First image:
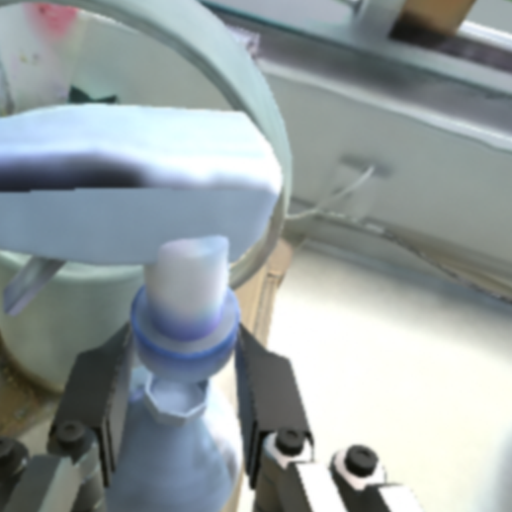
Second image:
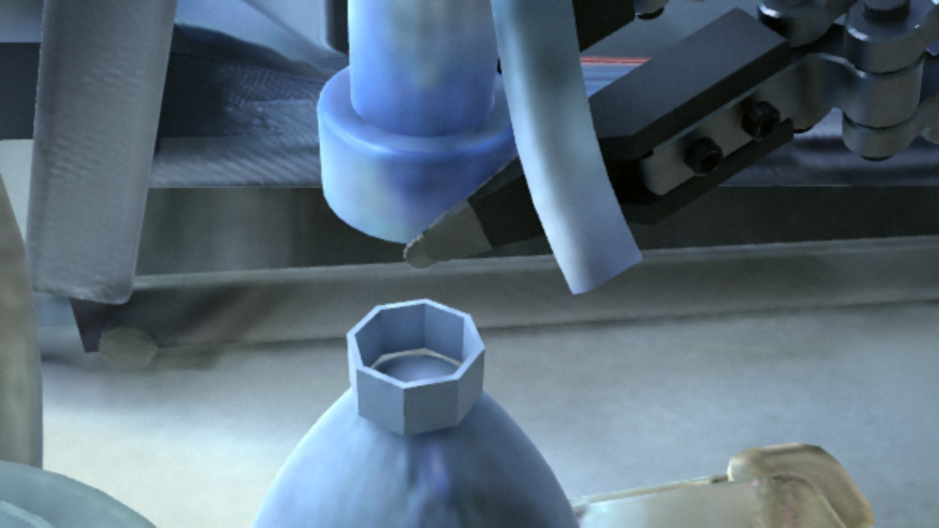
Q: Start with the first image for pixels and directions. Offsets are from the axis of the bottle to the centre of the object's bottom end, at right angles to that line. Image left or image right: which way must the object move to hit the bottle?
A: Image right
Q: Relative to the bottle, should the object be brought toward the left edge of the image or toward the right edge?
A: It should be brought toward the right edge.
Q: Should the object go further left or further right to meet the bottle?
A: right
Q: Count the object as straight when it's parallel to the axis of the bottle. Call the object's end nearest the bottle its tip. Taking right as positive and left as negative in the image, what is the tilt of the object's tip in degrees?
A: 7.2°
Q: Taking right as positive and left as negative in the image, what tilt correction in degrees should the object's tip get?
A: -7.2°
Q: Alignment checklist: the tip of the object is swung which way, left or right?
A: right
